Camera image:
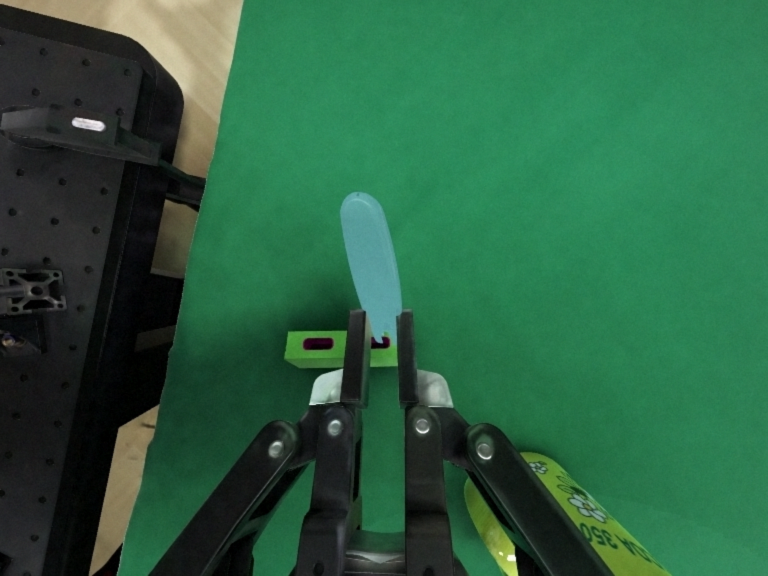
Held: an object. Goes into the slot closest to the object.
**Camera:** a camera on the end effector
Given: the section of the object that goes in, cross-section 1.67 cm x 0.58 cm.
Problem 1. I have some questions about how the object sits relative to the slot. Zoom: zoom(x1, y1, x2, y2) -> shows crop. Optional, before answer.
zoom(340, 290, 440, 390)
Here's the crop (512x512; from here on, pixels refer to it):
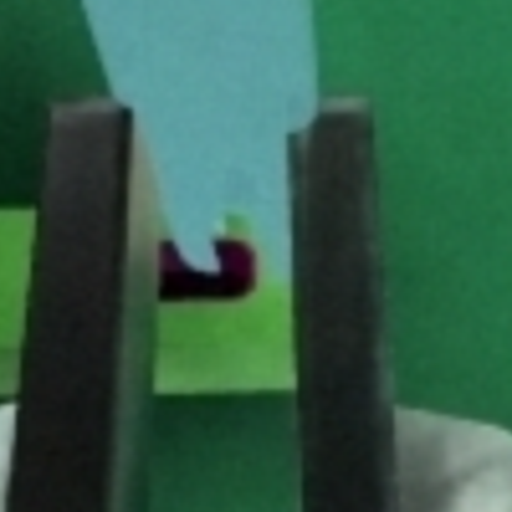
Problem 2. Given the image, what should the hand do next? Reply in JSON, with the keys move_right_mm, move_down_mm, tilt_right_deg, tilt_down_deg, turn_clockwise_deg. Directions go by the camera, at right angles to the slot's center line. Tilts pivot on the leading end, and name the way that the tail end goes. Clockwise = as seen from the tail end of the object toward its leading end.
{"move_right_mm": -8.4, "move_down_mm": -0.7, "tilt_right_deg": 5, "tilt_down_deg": -1, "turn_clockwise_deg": -11}
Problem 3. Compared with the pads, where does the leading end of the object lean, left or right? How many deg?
Right, 0.2 deg
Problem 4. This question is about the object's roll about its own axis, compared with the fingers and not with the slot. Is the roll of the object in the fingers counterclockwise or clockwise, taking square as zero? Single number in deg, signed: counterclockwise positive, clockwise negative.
-9.7
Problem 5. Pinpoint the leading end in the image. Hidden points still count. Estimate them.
(248, 253)
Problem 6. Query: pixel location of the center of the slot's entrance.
(179, 270)
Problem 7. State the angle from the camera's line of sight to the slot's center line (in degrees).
14.4 deg
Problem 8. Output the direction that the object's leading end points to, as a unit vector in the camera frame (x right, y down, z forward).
[0.07, 0.44, 0.89]
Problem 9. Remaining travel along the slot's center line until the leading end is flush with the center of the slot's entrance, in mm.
Hard to tell from nearly end-on: probably 8 to 25 mm. A side view would help.
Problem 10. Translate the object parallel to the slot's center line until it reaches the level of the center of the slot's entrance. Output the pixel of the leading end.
(245, 276)
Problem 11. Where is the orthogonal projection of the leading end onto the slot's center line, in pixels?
(178, 247)
